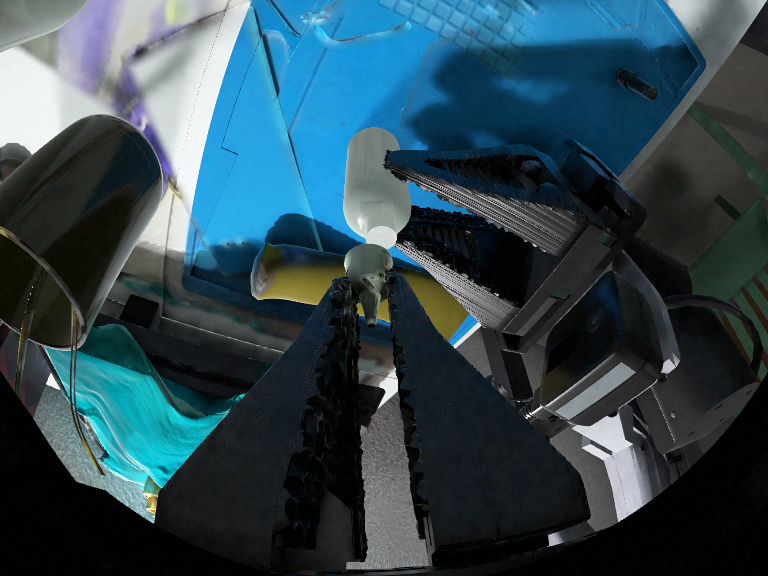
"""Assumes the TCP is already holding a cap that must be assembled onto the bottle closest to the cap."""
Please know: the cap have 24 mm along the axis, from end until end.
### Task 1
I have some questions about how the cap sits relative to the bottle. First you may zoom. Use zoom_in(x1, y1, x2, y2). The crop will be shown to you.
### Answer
zoom_in(270, 190, 440, 360)
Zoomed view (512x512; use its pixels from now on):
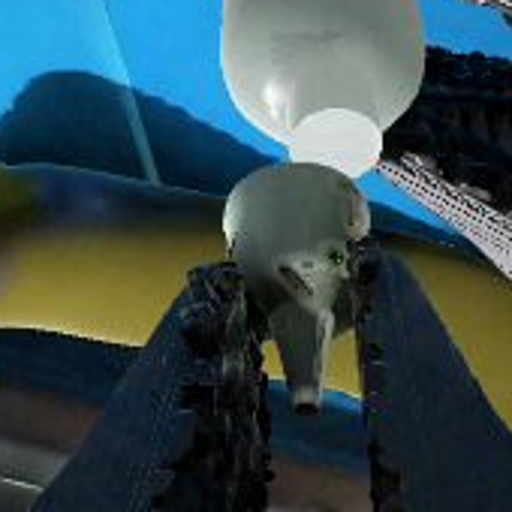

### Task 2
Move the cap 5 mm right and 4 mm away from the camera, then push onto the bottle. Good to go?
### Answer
No. Swing the cap's rear end 4° towards the camera, pivoting on its leading end. Then make that move, and slide it straight on.

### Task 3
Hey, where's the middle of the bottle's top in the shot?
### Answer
[335, 146]

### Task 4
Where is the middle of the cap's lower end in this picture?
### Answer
[296, 213]

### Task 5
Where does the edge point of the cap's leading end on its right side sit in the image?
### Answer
[369, 209]

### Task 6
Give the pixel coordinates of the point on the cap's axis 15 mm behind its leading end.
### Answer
[301, 330]

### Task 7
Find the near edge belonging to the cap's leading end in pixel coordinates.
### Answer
[292, 160]

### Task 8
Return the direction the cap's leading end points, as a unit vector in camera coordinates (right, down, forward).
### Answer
[-0.06, -0.77, 0.63]

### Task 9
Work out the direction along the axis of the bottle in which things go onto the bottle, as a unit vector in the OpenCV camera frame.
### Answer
[-0.05, -0.72, 0.69]

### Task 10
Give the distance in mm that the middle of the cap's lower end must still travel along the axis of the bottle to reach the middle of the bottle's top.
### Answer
15 mm

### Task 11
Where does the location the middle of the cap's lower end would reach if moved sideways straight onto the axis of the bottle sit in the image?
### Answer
[342, 236]

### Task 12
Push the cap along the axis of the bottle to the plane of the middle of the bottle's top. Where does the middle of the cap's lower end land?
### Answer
[293, 123]

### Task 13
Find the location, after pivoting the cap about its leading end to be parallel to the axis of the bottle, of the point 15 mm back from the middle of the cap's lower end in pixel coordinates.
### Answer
[300, 322]
